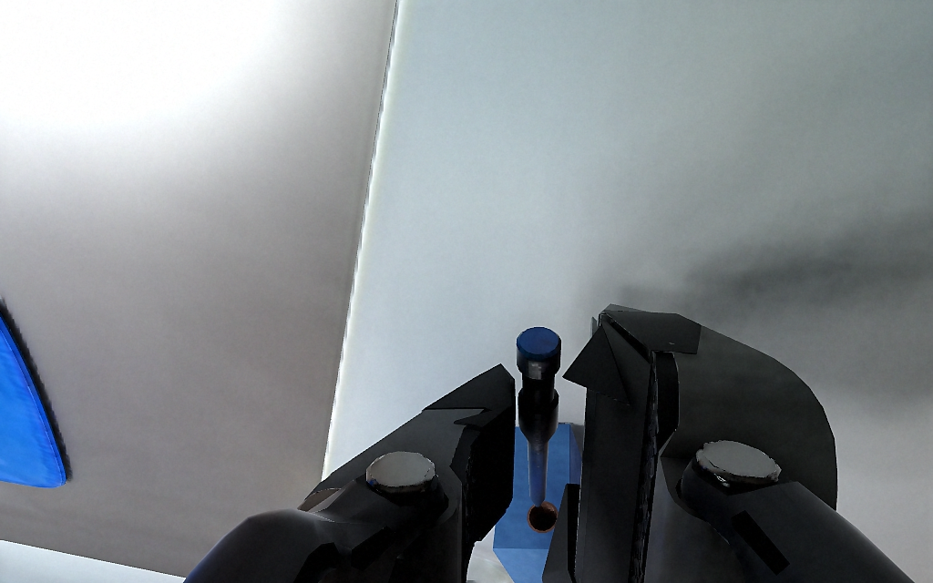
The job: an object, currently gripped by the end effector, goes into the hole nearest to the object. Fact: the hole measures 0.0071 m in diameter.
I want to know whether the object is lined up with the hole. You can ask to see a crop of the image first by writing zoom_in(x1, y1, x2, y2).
zoom_in(450, 410, 600, 560)
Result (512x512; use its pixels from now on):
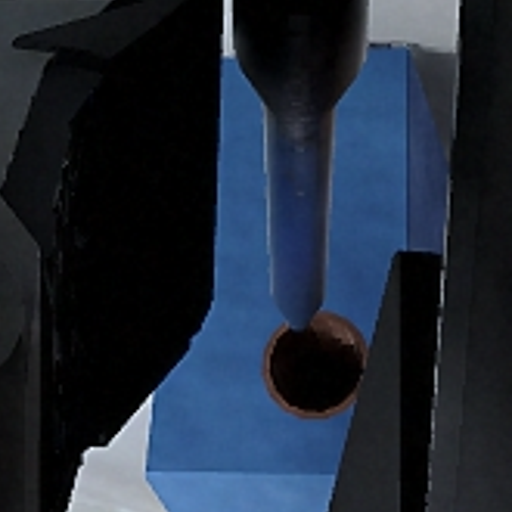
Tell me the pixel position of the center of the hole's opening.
(315,364)
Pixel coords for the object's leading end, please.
(297,320)
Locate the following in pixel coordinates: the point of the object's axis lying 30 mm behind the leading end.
(299,63)
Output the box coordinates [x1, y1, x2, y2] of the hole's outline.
[269, 318, 362, 411]
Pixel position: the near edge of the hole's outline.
(336,407)
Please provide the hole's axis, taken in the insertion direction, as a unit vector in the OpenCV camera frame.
[0.31, 0.71, 0.63]
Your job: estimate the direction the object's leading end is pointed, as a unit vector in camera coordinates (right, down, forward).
[0.08, 0.78, 0.62]
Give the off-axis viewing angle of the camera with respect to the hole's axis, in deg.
27°
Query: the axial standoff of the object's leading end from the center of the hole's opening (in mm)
7.1 mm
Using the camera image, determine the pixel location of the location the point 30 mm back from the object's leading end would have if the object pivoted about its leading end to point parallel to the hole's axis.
(189,93)
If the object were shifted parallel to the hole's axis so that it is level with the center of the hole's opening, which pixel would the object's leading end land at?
(319,364)
